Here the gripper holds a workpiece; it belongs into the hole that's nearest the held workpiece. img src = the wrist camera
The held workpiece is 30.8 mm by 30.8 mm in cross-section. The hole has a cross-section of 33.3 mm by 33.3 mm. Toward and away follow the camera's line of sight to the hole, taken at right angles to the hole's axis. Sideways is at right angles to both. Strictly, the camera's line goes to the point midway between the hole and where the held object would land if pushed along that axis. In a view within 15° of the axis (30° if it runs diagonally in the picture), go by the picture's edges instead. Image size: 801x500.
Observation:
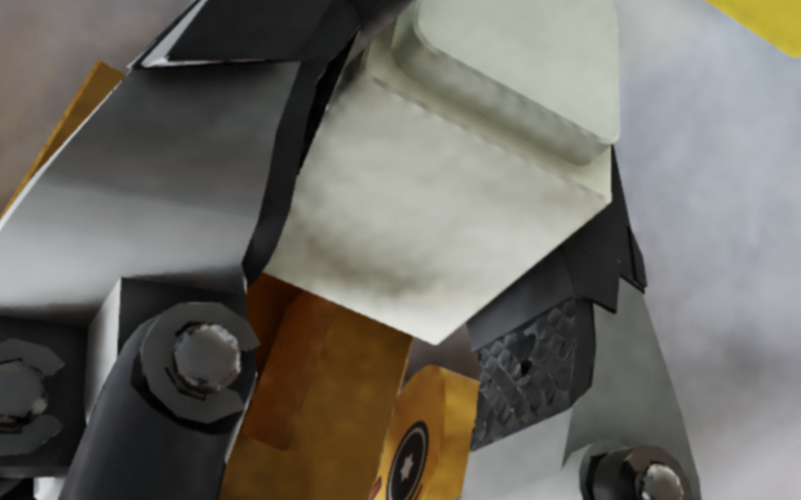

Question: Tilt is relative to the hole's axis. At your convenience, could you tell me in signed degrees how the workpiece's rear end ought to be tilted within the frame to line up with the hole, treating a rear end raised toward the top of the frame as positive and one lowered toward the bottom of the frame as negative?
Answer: -5.3°
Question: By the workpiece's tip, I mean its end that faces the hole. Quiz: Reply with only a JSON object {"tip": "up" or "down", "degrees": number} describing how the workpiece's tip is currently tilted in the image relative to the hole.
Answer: {"tip": "down", "degrees": 5.3}
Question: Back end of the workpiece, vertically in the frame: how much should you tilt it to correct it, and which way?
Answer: 5.3°, down
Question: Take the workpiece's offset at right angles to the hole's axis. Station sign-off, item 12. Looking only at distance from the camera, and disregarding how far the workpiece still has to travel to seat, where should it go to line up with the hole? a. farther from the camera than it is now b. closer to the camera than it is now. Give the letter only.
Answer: b
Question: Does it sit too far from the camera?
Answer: Yes.
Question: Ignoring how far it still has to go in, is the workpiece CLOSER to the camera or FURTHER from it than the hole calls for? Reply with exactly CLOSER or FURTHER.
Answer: FURTHER
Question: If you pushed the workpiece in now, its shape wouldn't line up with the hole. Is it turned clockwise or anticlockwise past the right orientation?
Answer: It's turned anticlockwise past it.
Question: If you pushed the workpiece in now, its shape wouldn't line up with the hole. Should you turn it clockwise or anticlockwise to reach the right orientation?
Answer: Turn it clockwise.
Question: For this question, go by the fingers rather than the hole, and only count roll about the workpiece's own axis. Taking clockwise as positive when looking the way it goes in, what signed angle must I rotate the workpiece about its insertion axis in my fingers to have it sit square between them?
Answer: -8.6°
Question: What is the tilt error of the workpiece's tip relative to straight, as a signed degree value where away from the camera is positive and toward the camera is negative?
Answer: -5.8°
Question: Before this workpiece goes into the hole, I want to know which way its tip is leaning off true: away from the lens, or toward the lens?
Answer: Toward the lens
